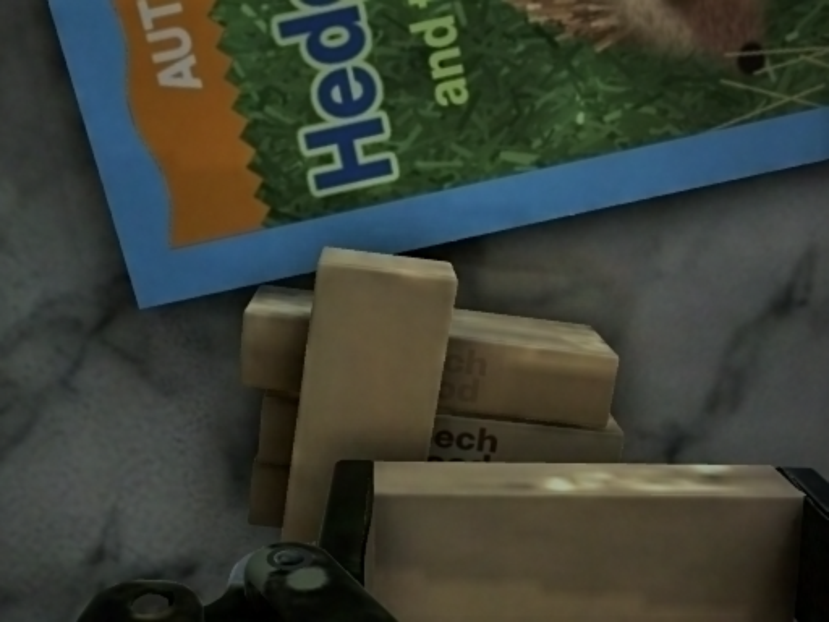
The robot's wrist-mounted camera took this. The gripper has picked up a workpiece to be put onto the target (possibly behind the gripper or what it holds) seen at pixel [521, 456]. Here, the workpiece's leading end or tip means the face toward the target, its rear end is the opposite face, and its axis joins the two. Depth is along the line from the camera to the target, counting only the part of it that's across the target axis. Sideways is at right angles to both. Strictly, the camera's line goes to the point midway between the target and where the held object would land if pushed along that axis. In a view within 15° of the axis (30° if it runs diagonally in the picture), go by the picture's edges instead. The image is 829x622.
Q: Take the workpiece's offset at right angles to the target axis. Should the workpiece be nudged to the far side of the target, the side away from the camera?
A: No
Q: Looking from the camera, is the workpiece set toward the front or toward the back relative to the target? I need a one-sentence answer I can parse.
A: It is set toward the back.
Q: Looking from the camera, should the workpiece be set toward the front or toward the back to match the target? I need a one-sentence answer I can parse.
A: It should be set toward the front.
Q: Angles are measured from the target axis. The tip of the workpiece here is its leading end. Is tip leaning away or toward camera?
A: away
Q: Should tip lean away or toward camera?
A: toward
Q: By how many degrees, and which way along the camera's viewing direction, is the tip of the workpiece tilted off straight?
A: 4.5° away from the camera
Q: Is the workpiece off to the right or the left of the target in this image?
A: The right
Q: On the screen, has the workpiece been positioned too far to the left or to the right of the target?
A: It has been positioned too far to the right.
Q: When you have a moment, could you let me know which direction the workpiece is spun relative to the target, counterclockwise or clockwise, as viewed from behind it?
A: Counterclockwise
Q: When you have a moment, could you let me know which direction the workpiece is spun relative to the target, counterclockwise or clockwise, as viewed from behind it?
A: Counterclockwise
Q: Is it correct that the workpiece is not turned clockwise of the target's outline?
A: Yes
